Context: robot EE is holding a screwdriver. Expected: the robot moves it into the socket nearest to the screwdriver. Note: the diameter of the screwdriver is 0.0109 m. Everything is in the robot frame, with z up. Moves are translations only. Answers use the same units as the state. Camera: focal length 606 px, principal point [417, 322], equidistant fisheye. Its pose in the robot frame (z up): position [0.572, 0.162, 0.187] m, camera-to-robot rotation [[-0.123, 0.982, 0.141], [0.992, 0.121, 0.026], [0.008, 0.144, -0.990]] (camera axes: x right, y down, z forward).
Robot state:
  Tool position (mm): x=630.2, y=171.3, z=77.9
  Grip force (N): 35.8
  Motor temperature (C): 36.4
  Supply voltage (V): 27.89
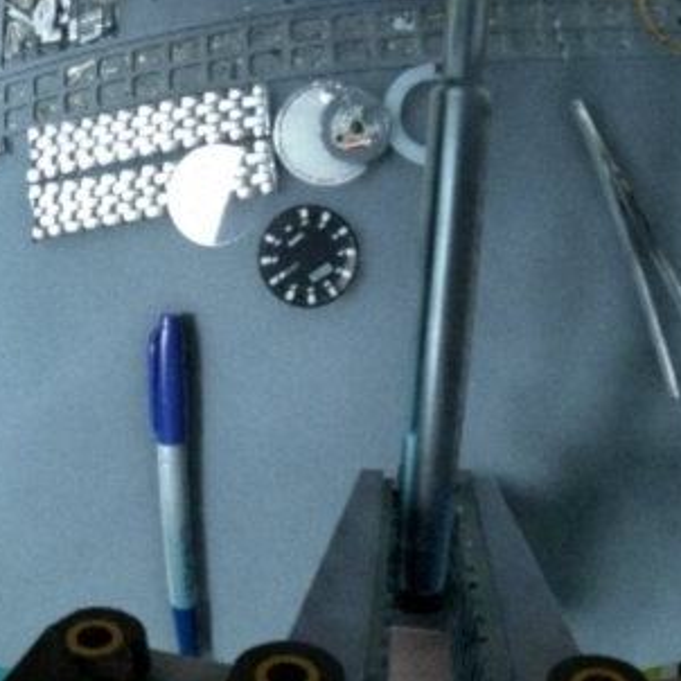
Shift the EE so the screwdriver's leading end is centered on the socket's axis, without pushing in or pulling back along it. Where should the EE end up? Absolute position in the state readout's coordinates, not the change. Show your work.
Now at x=630.2, y=171.3, z=77.9
Move by x=0.0, y=0.2, z=-1.7
x: 630.2 + 0.0 = 630.2
y: 171.3 + 0.2 = 171.5
z: 77.9 - 1.7 = 76.2
Final answer: x=630.2, y=171.5, z=76.2
